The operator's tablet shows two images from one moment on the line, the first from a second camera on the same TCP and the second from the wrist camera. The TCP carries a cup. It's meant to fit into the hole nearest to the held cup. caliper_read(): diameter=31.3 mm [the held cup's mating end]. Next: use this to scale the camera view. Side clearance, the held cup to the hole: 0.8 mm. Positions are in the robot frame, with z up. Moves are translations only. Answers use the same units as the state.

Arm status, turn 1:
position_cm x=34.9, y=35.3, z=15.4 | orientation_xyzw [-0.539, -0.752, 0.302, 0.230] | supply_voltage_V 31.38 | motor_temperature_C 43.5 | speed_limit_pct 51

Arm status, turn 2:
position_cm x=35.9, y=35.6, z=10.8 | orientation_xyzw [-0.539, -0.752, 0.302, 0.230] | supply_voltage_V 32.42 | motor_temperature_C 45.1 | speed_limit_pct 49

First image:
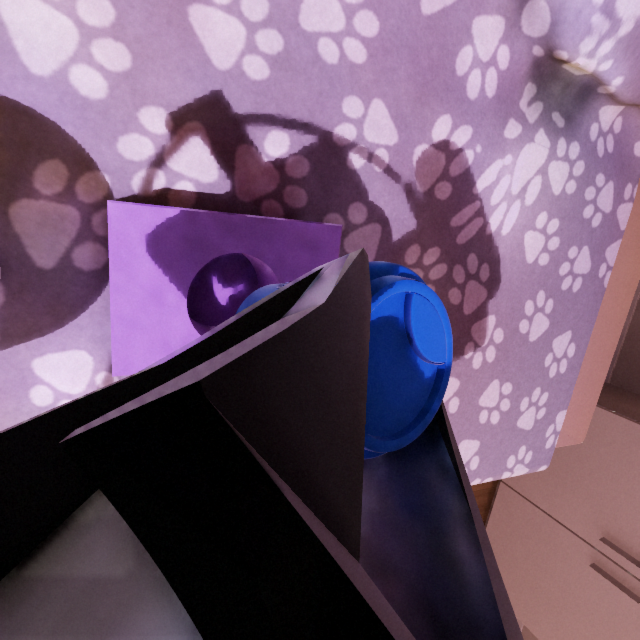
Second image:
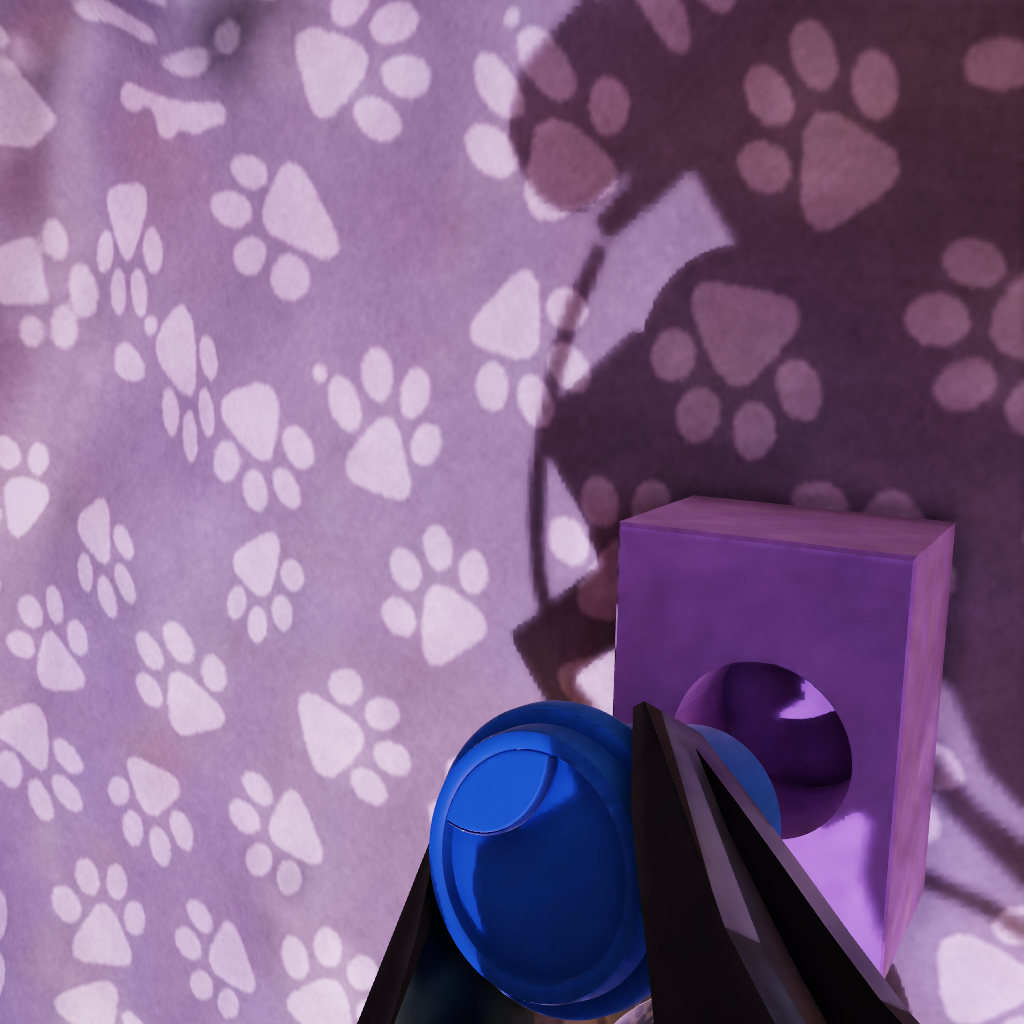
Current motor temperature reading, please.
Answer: 45.1 C
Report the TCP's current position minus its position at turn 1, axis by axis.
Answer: x=1.0, y=0.3, z=-4.6
